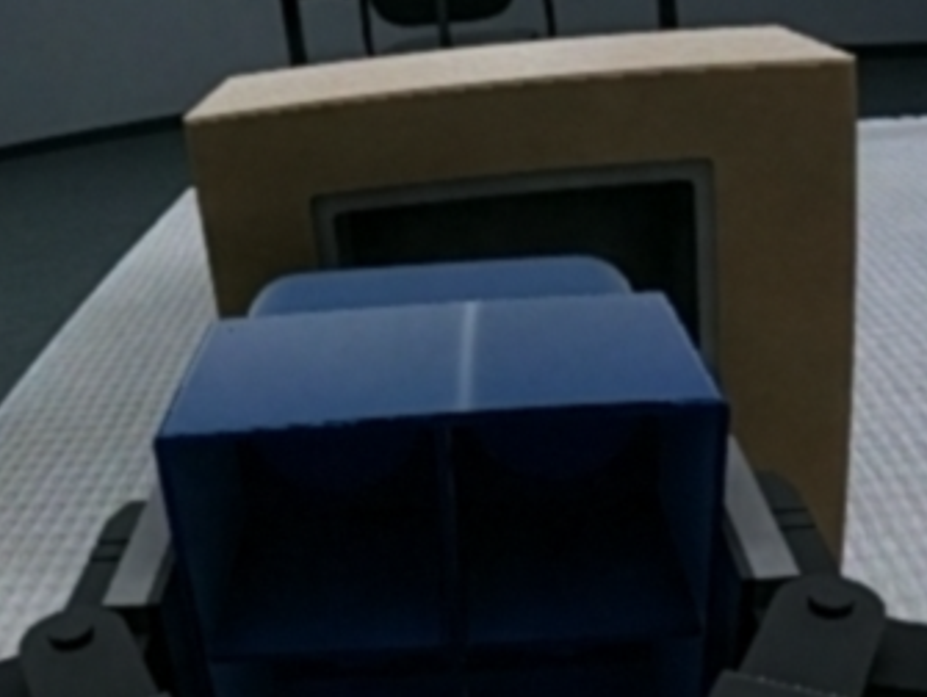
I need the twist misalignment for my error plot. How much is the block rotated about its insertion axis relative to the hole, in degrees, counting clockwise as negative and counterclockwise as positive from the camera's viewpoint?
-2.4°
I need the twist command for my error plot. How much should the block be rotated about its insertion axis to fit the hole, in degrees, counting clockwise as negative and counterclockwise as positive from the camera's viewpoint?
2.4°
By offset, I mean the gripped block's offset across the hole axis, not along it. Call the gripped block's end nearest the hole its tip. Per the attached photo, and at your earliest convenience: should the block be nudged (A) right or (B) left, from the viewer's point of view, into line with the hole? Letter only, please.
A
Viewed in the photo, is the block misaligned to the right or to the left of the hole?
Left
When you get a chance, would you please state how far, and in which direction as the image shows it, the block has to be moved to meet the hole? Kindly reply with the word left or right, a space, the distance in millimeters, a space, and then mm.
right 15 mm
